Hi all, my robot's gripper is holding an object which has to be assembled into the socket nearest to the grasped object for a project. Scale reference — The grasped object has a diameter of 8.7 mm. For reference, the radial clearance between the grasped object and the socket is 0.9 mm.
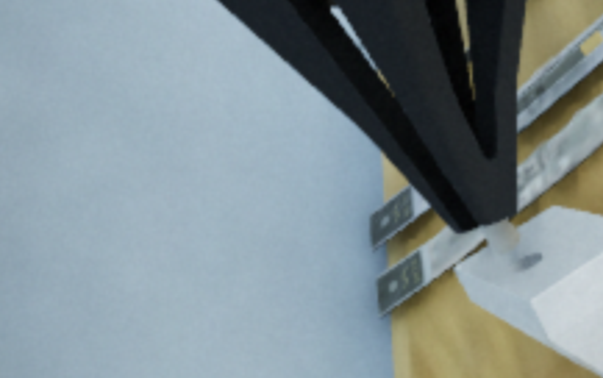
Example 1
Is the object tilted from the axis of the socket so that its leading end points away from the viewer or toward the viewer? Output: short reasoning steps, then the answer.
If it were straight, the object would be seen about 73° from end-on
It's seen about 62° from end-on
Its back end leans 73 - 62 = 11° toward the viewer, so its leading end points away from the viewer
So: Away

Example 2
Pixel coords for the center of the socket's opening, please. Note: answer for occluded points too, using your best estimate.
(525, 263)

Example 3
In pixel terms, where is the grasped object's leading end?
(507, 243)

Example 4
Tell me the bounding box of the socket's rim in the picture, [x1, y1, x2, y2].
[509, 253, 542, 273]

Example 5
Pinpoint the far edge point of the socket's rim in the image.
(523, 257)

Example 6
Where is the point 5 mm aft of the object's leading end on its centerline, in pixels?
(497, 229)

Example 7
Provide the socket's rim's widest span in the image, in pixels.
37

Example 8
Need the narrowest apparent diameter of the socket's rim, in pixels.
13

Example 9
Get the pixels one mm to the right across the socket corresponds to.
3.5

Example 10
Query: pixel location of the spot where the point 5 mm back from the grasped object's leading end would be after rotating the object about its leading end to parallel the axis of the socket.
(499, 226)

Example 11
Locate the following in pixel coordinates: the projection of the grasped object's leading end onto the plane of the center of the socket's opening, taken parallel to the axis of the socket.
(519, 265)
